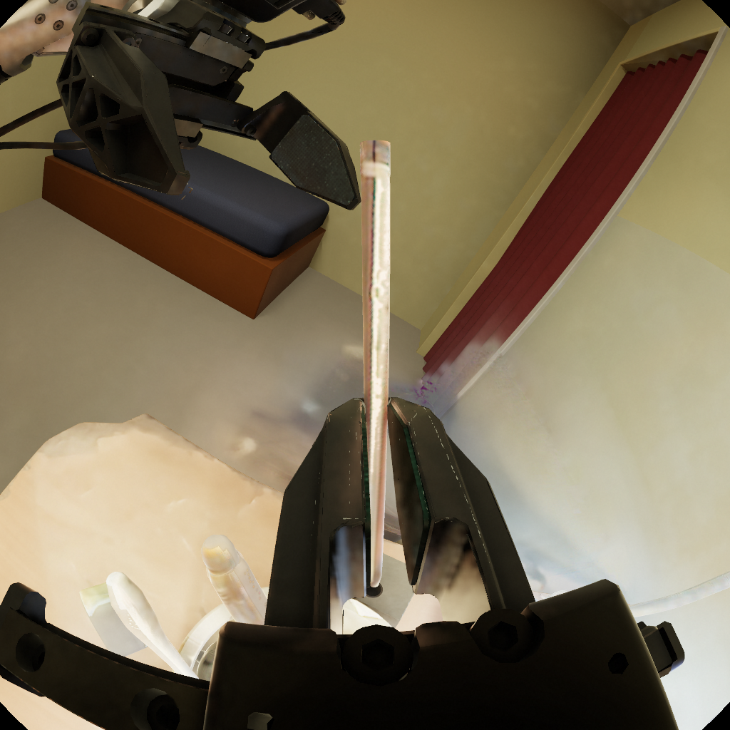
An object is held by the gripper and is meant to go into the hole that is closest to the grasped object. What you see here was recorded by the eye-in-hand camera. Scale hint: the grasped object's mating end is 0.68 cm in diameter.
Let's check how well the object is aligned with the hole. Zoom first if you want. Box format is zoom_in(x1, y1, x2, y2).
zoom_in(330, 510, 430, 610)
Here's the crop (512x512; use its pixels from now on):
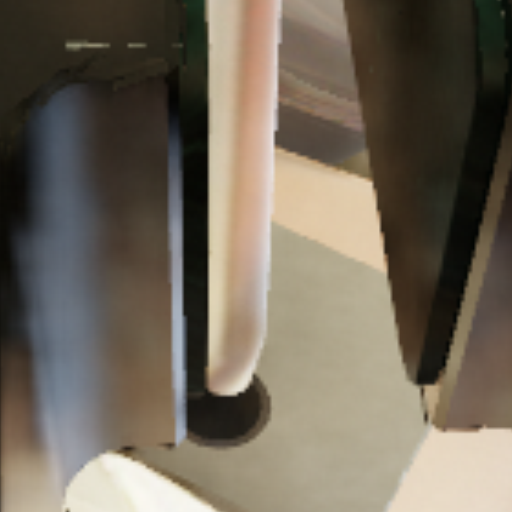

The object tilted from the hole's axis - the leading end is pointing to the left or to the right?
Right

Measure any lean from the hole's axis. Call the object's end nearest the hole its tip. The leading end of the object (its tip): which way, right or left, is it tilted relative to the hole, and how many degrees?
Right, 9°

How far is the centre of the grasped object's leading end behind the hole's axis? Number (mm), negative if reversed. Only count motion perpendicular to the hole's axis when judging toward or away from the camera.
2.1

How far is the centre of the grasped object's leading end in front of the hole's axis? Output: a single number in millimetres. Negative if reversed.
-2.1

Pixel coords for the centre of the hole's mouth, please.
(216, 402)

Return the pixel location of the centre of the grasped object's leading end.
(226, 374)

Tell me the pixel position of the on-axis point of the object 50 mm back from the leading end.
(231, 54)

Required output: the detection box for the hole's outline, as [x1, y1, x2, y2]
[171, 365, 262, 440]

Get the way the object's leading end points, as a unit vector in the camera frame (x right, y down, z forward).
[0.01, 0.91, 0.41]

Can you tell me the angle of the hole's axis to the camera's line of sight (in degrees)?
30°

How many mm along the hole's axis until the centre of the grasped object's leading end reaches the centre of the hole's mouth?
2.4 mm

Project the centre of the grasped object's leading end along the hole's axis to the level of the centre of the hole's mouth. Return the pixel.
(221, 385)
